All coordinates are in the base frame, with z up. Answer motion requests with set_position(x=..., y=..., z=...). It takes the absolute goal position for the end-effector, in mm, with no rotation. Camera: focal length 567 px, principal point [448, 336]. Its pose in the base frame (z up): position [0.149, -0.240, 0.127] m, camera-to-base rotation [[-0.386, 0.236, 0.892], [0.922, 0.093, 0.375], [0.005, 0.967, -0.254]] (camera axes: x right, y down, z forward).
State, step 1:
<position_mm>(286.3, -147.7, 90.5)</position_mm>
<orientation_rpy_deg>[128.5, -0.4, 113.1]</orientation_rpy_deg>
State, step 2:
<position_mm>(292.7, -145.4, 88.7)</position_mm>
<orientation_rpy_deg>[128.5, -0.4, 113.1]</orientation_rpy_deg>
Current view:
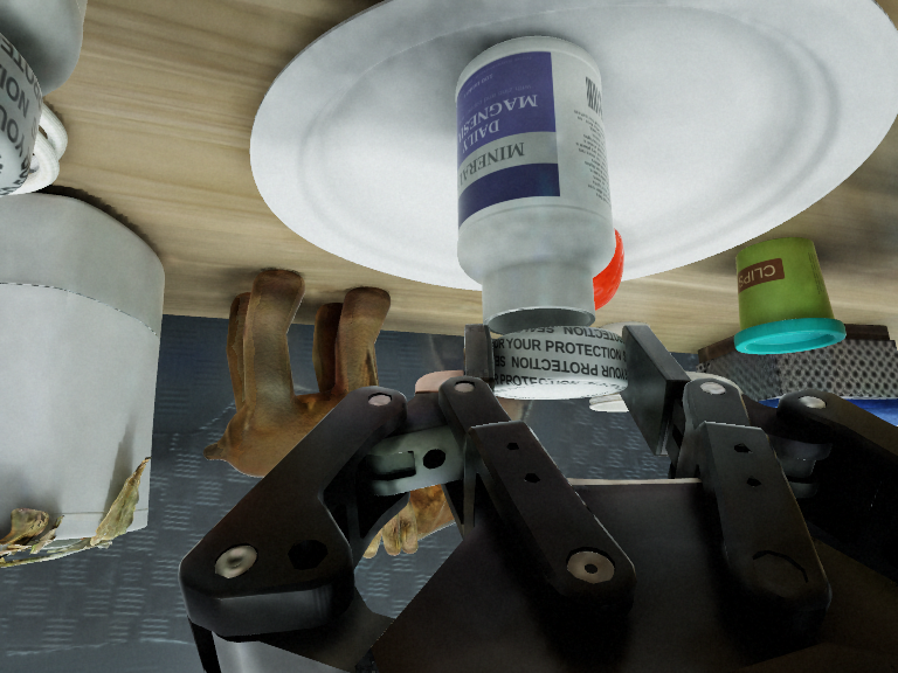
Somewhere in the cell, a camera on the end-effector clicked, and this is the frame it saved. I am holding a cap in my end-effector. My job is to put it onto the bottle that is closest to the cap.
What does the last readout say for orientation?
[128.5, -0.4, 113.1]
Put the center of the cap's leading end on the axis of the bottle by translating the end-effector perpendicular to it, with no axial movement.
set_position(x=288.9, y=-153.0, z=88.7)
